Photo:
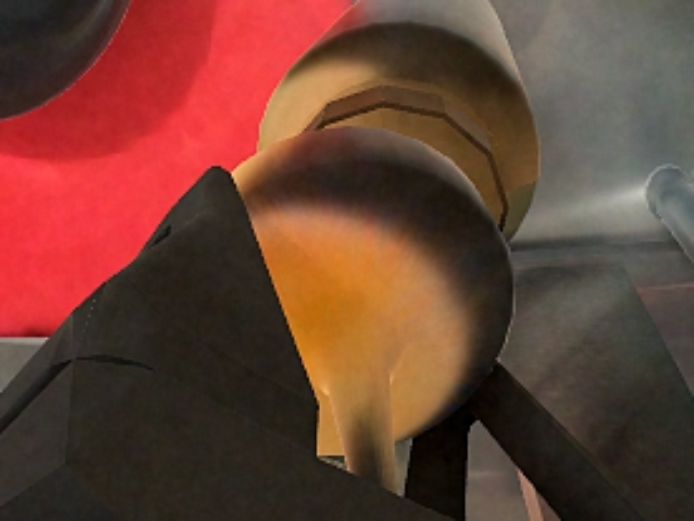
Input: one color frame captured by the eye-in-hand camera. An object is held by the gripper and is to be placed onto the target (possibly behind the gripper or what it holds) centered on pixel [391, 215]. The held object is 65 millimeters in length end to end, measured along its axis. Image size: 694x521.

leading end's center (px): (342, 279)
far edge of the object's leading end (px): (334, 403)
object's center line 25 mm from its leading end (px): (365, 358)
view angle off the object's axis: 32.6 degrees
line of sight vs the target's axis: 24.8 degrees
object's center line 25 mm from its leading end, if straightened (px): (332, 355)
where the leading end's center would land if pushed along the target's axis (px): (353, 203)
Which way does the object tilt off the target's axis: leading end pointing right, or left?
left
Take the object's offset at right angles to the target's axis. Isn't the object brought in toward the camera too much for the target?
Yes
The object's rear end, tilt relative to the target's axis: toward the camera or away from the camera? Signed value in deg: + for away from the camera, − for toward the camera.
1.3
